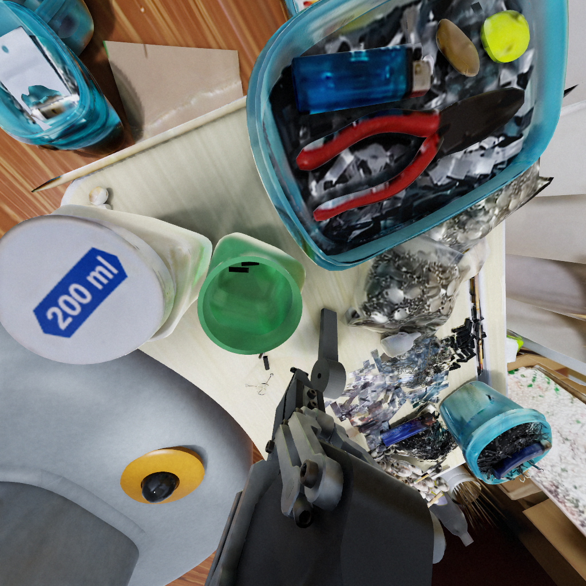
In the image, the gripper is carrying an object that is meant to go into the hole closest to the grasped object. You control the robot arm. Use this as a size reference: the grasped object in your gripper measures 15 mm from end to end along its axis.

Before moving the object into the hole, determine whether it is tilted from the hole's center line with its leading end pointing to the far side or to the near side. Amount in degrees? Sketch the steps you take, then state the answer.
Leading end at [306, 375]
10 mm back along its center line: [296, 371]
If it were straight, that would be at [295, 372]
The difference has a component of 0.3 px to the near side
At about 0.51 px/mm, that's 0.3 / 0.51 = 0.6 mm
Its tail end leans asin(0.6 / 10) = 3° that way, so its leading end points to the far side
Final answer: 3° to the far side
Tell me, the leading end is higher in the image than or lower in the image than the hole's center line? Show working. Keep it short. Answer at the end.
Leading end at [306, 375], hole at [319, 375]
Gap along the axis ≈ 16.4 mm
Pushed straight in, it lands at [323, 379]
Its miss has a component of 2.8 px toward the bottom of the picture
Scale that way ≈ 1.22 px/mm
Offset = 2.8 / 1.22 = 2.3 mm
Final answer: lower
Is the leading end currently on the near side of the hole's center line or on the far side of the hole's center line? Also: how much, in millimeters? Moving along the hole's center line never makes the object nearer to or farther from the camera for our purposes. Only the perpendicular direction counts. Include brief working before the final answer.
Leading end at [306, 375], hole at [319, 375]
Gap along the axis ≈ 16.4 mm
Pushed straight in, it lands at [323, 379]
Its miss has a component of 4.8 px to the near side
Scale that way ≈ 0.6 px/mm
Offset = 4.8 / 0.6 = 8.0 mm
Final answer: 8.0 mm to the near side
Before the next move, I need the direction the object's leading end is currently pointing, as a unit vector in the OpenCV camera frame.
[0.83, 0.46, 0.30]
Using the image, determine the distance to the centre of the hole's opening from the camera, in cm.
20.3 cm
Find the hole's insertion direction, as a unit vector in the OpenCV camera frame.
[0.89, 0.34, 0.30]
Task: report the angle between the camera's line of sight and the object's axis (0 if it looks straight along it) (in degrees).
60
